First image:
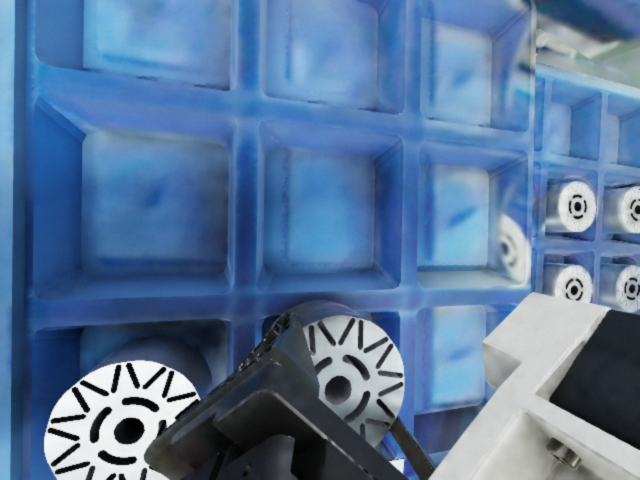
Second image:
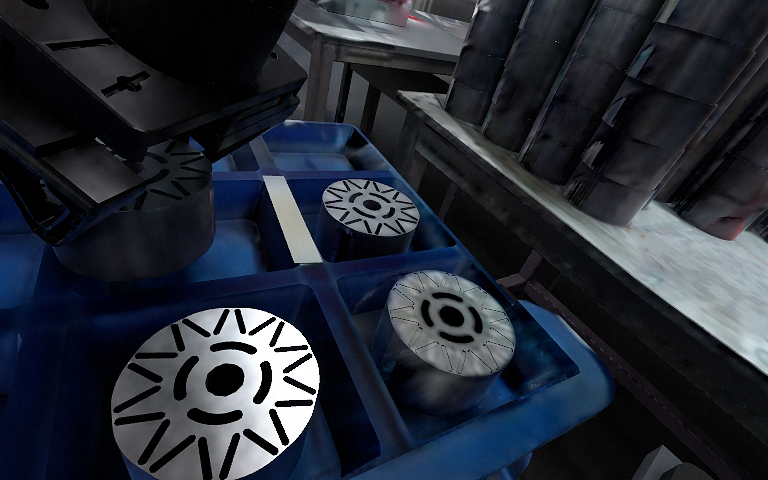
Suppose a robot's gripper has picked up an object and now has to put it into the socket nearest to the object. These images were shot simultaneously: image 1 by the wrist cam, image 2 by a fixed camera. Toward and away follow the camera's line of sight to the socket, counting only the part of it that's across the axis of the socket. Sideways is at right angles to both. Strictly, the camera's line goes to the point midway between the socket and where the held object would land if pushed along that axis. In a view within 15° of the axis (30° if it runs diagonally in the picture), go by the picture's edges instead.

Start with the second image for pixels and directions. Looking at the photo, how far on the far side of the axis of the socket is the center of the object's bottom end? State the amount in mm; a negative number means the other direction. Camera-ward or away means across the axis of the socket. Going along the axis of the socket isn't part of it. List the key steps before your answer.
The second image: leading end at (141, 232), socket at (192, 224)
The first image: leading end at (318, 358), socket at (331, 392)
Let g be the gap along the axis, d the offset away from the second image's camera, and s the offset to the right in the second image
s ≈ -25.8 mm
In the second image it looks -3.4 mm out along the axis: 0.8 g + 0.6 d + 0.04 s = -3.4
In the first image it looks 3.1 mm across the axis (right is positive): 0.88 d - 0.47 s = 3.1
Solving: g = 4.7 mm, d = -10.3 mm
Final answer: -10.3
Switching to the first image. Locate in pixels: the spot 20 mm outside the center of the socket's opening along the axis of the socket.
(341, 410)
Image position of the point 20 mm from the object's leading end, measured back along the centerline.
(326, 372)
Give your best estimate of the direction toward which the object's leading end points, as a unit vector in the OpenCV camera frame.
[-0.25, 0.01, 0.97]
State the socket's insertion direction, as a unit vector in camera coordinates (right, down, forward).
[-0.26, -0.01, 0.97]
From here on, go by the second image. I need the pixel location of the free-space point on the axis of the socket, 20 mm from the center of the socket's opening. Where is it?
(190, 196)
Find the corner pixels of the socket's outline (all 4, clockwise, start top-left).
(88, 182), (263, 179), (301, 268), (70, 300)
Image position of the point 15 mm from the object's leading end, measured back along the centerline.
(136, 210)
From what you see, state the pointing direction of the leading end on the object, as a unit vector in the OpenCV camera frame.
[-0.23, 0.77, 0.60]
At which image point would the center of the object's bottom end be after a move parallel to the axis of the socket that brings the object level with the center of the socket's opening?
(142, 239)
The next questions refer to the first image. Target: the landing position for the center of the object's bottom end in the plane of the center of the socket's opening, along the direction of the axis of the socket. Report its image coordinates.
(316, 355)
